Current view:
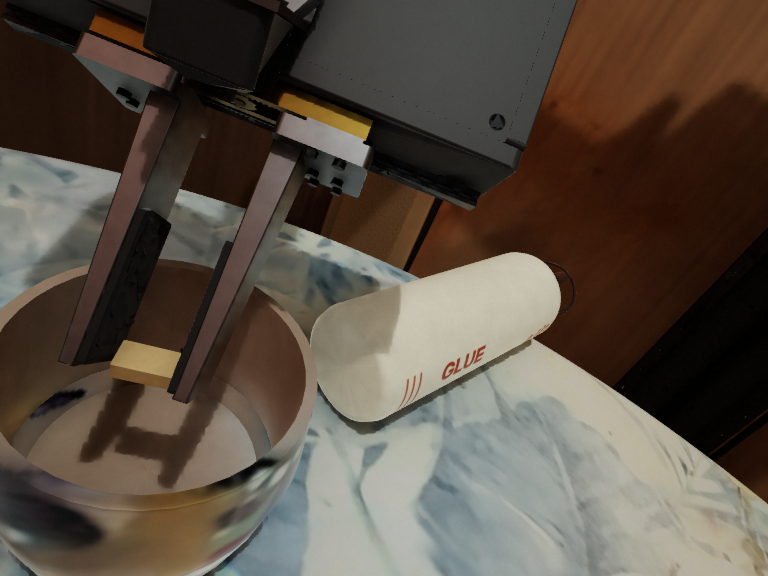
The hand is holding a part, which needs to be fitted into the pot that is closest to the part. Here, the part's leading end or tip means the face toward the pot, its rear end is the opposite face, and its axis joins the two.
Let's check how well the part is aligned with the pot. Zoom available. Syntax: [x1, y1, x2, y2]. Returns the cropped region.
[0, 106, 470, 576]
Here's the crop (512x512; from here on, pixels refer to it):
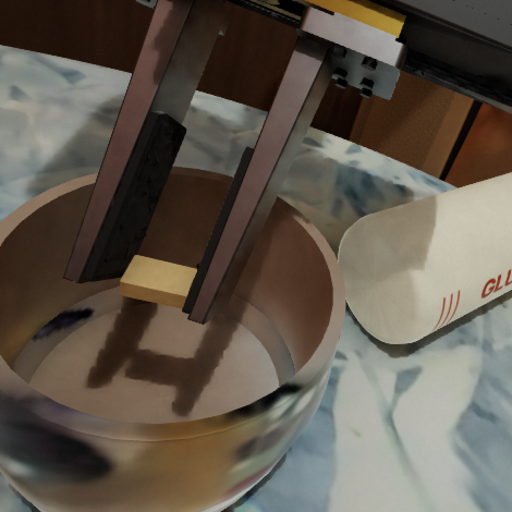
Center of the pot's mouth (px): (180, 274)
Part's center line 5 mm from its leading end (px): (165, 277)
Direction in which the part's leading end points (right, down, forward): [-0.34, 0.74, 0.58]
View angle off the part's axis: 39 degrees

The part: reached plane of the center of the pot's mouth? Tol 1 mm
Yes
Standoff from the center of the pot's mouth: 0.7 mm
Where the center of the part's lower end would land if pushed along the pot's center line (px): (163, 291)
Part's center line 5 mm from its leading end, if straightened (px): (165, 277)

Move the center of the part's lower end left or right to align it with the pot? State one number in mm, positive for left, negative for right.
-3.7

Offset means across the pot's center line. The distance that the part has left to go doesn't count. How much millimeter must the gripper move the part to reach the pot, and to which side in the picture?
3.7 mm to the right

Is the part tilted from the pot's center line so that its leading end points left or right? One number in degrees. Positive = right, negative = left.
+1

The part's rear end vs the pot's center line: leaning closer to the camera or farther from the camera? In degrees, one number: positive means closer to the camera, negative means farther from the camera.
0

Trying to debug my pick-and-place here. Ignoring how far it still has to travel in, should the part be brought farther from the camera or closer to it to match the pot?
Farther

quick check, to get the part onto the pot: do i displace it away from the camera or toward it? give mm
away from the camera, 6.5 mm

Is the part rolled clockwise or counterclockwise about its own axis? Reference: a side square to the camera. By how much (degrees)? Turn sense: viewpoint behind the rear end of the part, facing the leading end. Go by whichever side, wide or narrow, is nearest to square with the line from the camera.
Clockwise, 15 degrees

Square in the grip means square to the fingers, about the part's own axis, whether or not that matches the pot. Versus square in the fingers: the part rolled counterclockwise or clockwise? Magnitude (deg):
Counterclockwise, 8 degrees
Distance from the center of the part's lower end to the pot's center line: 7.5 mm
